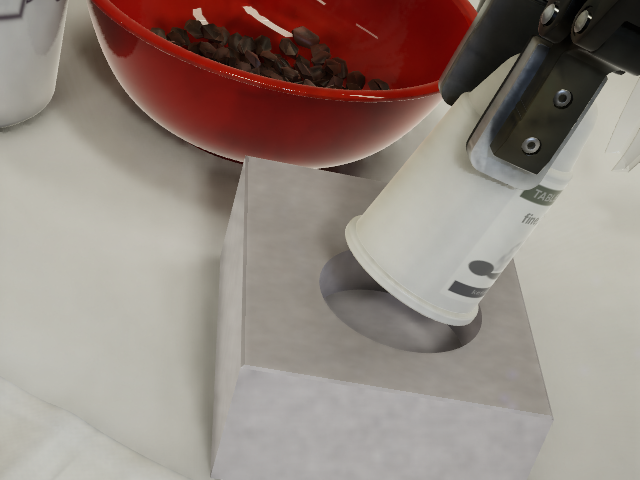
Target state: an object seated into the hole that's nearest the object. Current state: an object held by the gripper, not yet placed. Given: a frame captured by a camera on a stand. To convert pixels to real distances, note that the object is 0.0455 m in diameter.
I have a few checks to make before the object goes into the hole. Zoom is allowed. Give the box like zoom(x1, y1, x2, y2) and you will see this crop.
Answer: zoom(240, 20, 590, 370)
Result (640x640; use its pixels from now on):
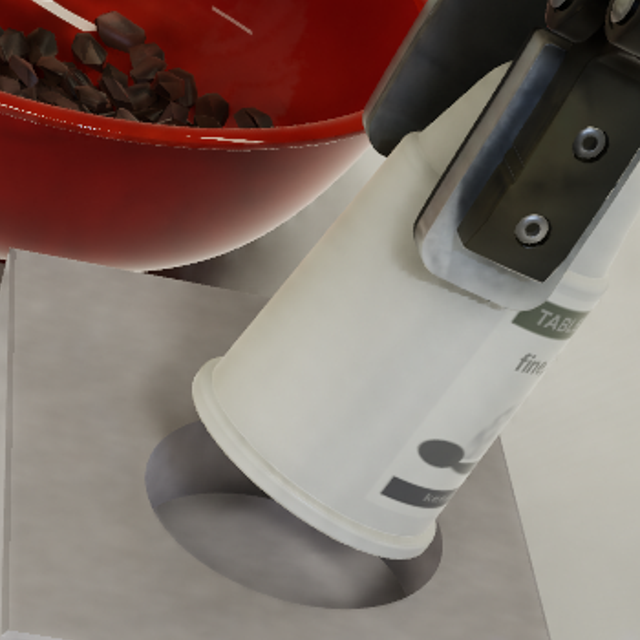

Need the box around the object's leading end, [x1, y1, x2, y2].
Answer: [190, 369, 426, 561]

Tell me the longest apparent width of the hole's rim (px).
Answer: 309 px

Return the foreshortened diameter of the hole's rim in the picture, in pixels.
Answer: 174 px

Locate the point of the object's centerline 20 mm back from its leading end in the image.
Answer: [383, 367]

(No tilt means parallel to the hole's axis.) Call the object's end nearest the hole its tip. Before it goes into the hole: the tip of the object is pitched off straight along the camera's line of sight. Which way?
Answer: Toward the lens

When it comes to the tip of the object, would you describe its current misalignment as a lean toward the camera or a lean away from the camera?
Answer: Toward

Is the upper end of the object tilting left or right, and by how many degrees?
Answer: Right, 17 degrees

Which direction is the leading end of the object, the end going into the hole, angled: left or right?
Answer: left

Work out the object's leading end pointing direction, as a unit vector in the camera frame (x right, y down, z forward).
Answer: [-0.55, 0.75, 0.36]

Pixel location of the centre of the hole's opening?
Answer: [294, 507]

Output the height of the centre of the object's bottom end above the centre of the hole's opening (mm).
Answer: 9.4 mm

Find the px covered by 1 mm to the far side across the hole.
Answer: 3.5

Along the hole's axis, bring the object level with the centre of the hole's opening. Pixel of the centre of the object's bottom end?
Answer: [293, 508]

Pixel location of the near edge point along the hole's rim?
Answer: [264, 594]

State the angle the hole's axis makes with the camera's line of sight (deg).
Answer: 55°

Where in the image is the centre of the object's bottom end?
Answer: [309, 462]
